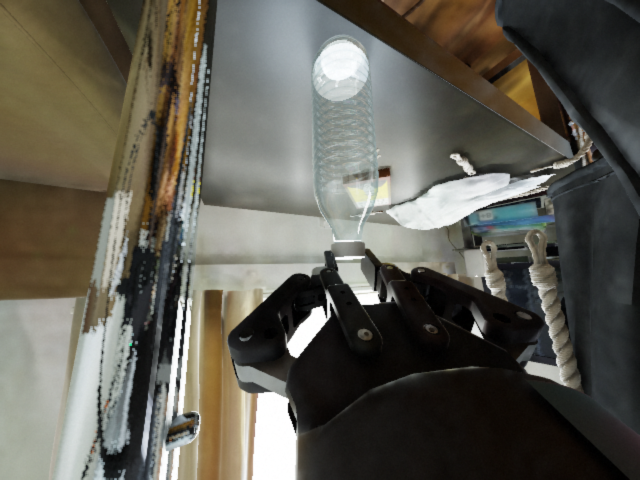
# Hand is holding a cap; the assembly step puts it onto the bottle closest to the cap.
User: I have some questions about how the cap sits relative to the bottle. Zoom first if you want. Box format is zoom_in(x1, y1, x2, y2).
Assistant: zoom_in(300, 190, 400, 290)
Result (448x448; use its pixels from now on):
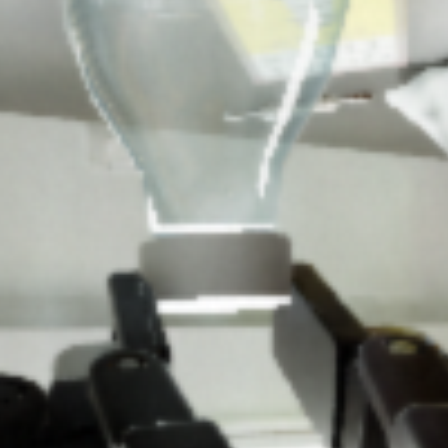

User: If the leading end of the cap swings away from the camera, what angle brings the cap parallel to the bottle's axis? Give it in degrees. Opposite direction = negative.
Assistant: -1

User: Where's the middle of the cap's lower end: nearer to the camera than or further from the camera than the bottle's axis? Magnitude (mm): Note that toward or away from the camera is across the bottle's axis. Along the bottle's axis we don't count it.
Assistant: Hard to tell from this view: somewhere between 14.0 mm nearer and 10.0 mm further. I'd look again from closer, or from another side.
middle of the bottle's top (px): (214, 231)
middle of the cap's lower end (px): (213, 244)
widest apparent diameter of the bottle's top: 129 px
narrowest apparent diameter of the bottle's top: 19 px
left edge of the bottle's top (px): (150, 234)
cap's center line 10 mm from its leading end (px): (216, 294)
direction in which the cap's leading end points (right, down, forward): [-0.03, -0.98, 0.18]

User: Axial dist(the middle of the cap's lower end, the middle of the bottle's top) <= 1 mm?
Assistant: no
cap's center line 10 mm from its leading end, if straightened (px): (215, 295)
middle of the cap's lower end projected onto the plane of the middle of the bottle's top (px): (212, 229)
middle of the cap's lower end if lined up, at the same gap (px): (214, 245)
